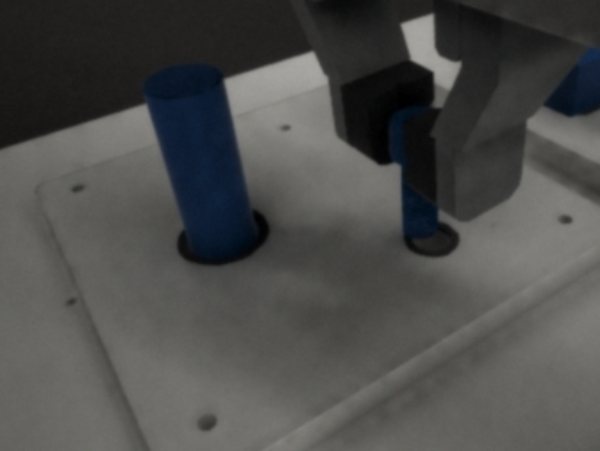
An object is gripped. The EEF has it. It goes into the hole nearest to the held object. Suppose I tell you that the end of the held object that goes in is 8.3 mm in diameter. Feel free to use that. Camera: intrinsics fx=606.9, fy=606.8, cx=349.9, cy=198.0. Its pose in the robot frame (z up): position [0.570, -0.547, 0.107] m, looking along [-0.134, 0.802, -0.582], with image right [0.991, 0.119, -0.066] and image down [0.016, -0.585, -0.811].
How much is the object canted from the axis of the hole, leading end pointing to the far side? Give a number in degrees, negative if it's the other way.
0
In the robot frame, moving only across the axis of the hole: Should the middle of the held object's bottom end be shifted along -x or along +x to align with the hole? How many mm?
+x, 2.6 mm
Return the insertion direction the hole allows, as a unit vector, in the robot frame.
[0.00, 0.00, -1.00]
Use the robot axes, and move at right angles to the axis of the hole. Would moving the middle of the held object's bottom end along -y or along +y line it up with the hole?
-y
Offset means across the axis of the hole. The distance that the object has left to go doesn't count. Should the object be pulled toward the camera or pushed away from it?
pulled
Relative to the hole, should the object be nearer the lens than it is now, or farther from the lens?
Nearer
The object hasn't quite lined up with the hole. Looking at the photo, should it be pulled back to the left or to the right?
It should be pulled back to the right.
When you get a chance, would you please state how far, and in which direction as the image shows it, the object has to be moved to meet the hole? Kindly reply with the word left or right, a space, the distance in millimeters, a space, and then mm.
right 2.6 mm
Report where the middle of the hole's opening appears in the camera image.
(431, 238)
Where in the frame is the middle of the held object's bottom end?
(420, 228)
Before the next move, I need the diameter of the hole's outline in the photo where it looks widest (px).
39 px
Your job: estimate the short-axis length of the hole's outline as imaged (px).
24 px
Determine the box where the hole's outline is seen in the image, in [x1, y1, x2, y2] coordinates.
[412, 226, 450, 251]
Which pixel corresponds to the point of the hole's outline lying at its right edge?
(450, 238)
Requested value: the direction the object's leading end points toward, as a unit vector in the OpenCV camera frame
[0.07, 0.81, 0.58]
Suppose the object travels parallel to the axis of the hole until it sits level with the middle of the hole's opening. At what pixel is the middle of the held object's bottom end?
(420, 231)
